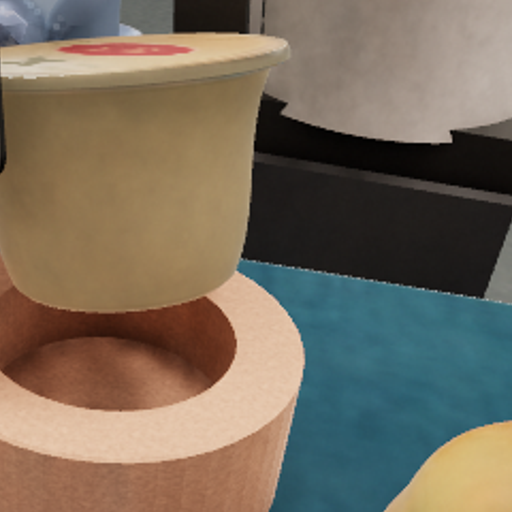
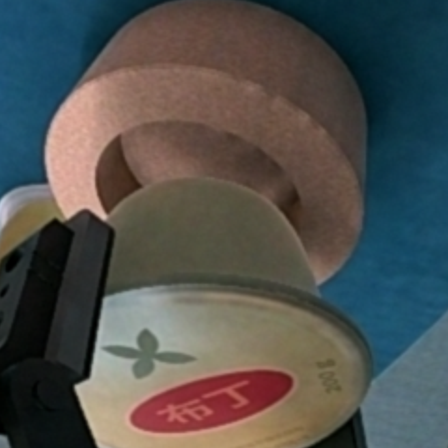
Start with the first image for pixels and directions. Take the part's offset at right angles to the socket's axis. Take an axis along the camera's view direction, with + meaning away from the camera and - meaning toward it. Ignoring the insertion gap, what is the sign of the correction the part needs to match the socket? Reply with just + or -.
-
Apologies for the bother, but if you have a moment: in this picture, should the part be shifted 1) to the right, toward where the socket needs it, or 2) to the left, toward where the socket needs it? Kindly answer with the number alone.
2
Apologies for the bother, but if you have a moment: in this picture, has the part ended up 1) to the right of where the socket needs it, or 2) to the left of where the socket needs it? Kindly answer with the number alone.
1
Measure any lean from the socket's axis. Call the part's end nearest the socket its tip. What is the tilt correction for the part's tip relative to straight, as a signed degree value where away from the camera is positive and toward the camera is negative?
+14°
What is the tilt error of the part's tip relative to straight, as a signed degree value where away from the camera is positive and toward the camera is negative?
-14°
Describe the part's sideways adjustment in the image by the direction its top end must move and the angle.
Right, 8°
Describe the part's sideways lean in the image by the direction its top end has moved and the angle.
Left, 8°
